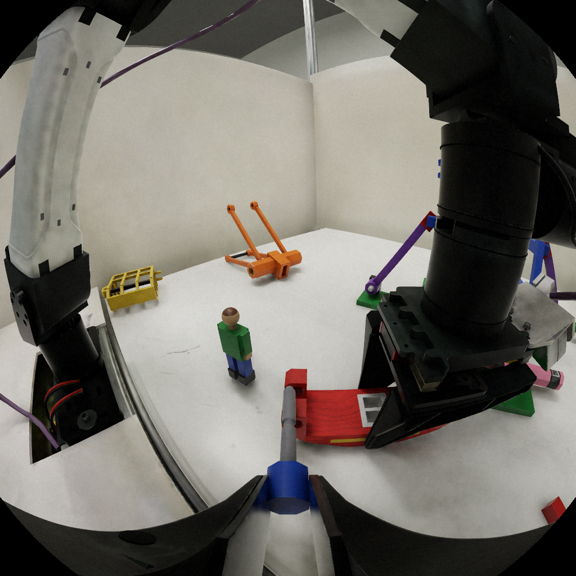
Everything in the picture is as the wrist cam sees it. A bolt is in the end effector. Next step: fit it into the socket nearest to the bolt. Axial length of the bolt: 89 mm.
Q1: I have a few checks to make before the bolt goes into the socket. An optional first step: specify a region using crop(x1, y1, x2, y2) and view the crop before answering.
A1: crop(240, 330, 340, 430)
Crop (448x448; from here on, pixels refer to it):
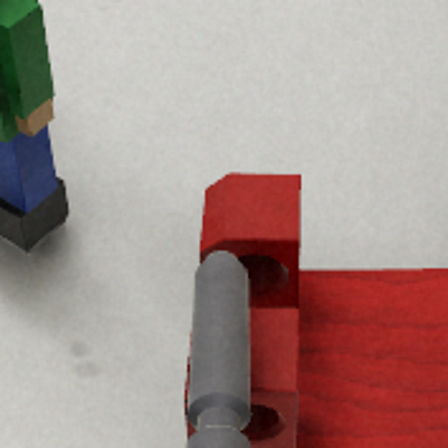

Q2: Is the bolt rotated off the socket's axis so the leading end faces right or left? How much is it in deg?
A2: 2° left

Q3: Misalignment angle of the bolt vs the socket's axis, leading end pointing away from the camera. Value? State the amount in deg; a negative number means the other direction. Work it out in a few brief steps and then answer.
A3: If it were straight, the bolt would be seen about 51° from end-on
It's seen about 36° from end-on
Its back end leans 51 - 36 = 15° towards the camera, so its leading end points away from the camera
=> +15

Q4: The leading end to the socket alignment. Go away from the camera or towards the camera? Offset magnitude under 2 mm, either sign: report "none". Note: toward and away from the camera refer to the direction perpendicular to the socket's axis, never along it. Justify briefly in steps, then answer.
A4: Leading end at [221, 262], socket at [255, 274]
Gap along the axis ≈ 5.8 mm
Pushed straight in, it lands at [223, 234]
Its miss has a component of 37.8 px towards the camera
Scale that way ≈ 3.95 px/mm
Offset = 37.8 / 3.95 = 9.6 mm
=> away
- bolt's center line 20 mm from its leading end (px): [220, 345]
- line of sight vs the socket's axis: 51°
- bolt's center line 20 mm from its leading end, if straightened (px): [213, 369]
